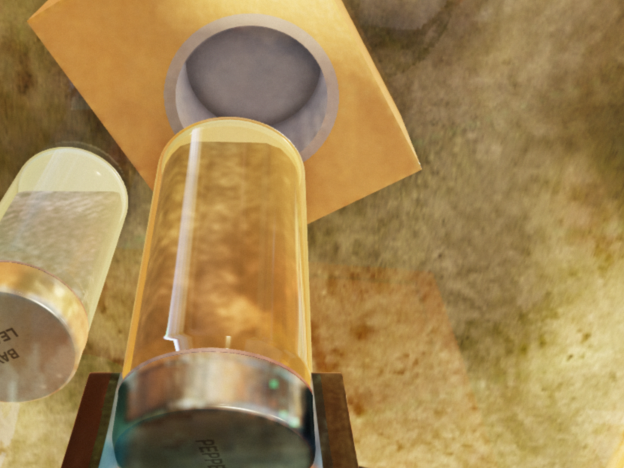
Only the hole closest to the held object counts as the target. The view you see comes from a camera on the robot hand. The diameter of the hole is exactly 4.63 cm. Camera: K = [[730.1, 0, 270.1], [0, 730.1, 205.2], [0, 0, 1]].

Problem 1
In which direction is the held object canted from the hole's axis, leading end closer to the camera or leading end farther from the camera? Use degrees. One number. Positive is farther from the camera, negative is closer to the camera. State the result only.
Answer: -15.4

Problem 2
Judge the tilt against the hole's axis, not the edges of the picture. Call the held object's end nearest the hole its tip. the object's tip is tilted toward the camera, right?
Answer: yes

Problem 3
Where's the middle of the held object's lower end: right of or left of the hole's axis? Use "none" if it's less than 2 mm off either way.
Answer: left

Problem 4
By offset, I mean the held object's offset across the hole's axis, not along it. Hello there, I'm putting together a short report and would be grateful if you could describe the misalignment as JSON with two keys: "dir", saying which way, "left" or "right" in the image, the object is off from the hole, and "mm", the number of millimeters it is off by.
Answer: {"dir": "left", "mm": 4}

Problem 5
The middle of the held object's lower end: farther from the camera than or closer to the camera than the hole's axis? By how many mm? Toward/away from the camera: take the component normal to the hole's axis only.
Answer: farther, 18 mm

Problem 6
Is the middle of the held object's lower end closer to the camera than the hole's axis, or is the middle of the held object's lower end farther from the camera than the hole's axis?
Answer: farther
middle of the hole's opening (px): (251, 100)
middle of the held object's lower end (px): (232, 169)
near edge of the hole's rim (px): (257, 25)
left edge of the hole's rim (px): (175, 94)
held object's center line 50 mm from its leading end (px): (223, 302)
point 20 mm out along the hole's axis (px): (250, 127)
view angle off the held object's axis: 42.8°
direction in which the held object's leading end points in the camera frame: [0.01, -0.71, 0.70]
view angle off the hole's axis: 22.0°
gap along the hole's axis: 12 mm
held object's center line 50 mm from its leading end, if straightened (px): (223, 263)
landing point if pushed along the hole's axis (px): (233, 151)
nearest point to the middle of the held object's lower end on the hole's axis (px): (250, 116)
